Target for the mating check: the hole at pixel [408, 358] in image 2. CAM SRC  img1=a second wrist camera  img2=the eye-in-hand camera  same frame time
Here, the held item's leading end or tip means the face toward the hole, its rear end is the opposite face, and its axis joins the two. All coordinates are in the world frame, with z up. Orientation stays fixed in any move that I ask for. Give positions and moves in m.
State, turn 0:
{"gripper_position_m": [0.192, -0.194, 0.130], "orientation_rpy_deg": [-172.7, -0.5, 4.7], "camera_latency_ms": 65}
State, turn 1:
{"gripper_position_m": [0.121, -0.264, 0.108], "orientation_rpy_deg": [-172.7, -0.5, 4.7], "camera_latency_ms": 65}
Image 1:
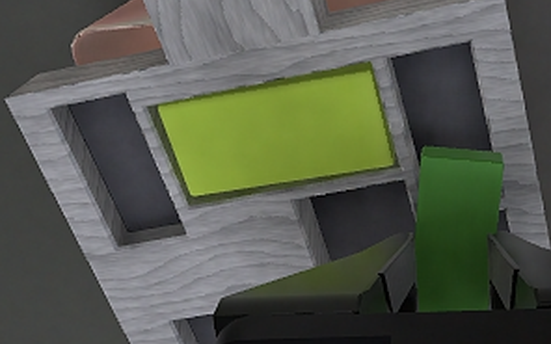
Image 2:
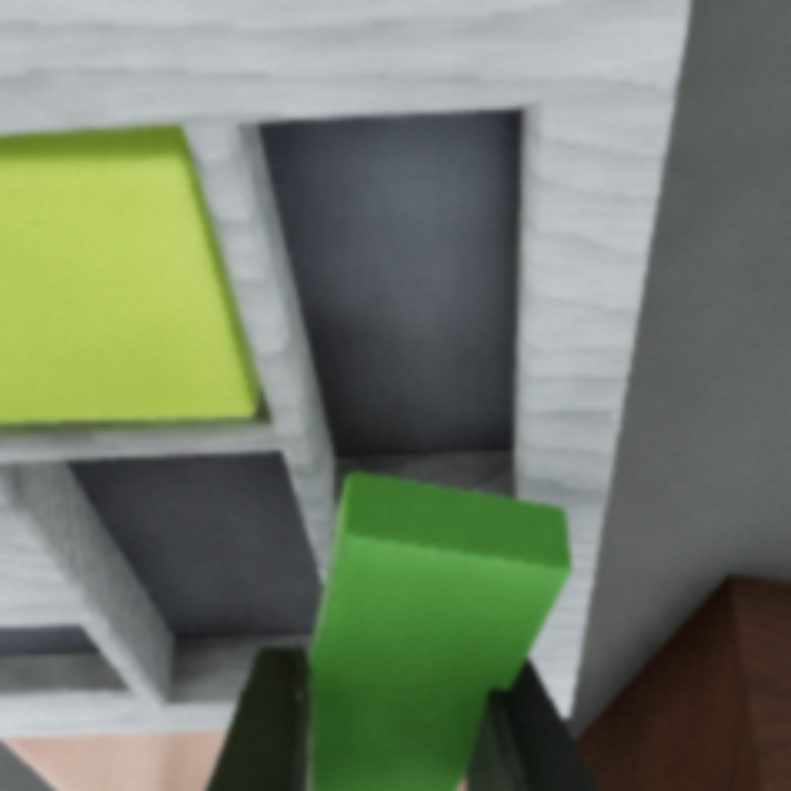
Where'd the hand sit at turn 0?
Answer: [0.192, -0.194, 0.130]
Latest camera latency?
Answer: 65 ms
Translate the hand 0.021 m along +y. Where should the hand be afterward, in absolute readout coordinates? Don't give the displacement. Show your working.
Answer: Now at [0.121, -0.264, 0.108]
Move by [0.000, 0.021, 0.000]
x: 0.121 + 0.000 = 0.121
y: -0.264 + 0.021 = -0.243
z: 0.108 + 0.000 = 0.108
=> [0.121, -0.243, 0.108]
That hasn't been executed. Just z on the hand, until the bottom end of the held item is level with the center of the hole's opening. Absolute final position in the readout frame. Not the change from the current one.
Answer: [0.121, -0.264, 0.088]
